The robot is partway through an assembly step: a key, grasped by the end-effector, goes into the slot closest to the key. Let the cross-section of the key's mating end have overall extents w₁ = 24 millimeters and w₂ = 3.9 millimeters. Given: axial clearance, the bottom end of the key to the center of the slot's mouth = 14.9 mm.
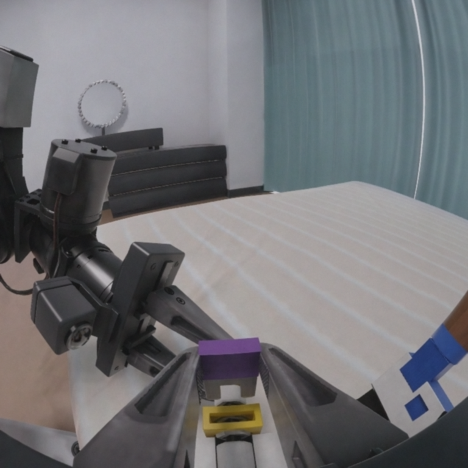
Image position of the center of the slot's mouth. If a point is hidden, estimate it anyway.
[232, 417]
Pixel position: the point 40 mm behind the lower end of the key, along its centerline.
[229, 350]
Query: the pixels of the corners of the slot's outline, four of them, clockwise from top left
[209, 413], [254, 410], [255, 420], [209, 423]
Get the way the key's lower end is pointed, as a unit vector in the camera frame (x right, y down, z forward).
[0.00, 0.94, 0.35]
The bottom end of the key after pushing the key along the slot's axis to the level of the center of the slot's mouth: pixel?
[231, 407]
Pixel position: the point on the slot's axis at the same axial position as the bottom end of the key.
[231, 408]
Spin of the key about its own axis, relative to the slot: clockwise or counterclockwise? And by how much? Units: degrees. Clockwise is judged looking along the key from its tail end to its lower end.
counterclockwise, 1°
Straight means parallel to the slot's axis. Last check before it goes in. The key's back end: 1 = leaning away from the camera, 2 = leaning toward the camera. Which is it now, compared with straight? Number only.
1
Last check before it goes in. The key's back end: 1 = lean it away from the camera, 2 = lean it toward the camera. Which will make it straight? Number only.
2
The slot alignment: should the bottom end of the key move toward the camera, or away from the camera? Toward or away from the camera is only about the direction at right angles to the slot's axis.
toward
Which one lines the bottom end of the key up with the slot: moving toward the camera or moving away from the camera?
toward
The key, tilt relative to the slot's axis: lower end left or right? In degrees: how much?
0°
